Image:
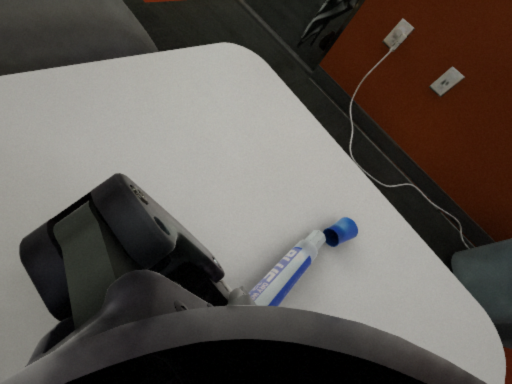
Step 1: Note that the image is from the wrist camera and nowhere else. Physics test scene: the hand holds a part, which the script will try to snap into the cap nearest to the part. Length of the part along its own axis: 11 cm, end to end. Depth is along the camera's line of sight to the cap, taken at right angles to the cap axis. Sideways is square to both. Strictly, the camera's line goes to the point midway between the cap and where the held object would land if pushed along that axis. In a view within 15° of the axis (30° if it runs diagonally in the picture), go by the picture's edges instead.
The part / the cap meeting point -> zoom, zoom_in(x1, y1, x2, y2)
zoom_in(260, 180, 360, 280)
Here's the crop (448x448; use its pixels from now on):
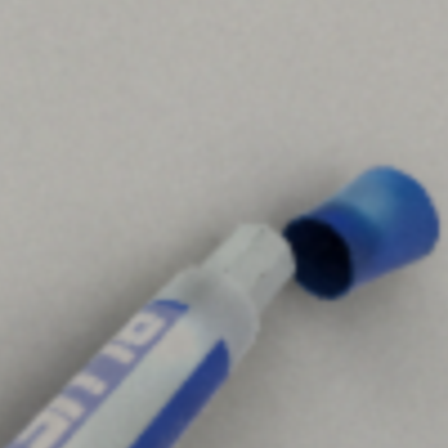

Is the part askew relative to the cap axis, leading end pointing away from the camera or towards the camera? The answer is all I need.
away

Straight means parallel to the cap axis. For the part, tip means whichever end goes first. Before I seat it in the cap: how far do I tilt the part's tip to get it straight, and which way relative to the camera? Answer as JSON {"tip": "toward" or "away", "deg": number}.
{"tip": "toward", "deg": 9}

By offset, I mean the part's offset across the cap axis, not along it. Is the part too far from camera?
Yes

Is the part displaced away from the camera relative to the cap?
Yes

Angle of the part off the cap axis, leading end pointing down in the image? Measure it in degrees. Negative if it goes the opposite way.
-12

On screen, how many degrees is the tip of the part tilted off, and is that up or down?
12°, up

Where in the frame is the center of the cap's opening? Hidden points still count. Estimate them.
[317, 257]

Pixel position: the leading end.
[261, 255]

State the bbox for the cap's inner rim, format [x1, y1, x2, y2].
[284, 219, 351, 296]

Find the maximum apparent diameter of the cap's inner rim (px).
84

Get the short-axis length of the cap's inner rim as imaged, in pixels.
57

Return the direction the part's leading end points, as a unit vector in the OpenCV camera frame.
[0.59, -0.35, 0.73]

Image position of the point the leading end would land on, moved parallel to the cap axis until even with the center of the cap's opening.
[288, 240]

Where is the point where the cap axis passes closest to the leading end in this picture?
[290, 273]

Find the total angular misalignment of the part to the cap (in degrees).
15
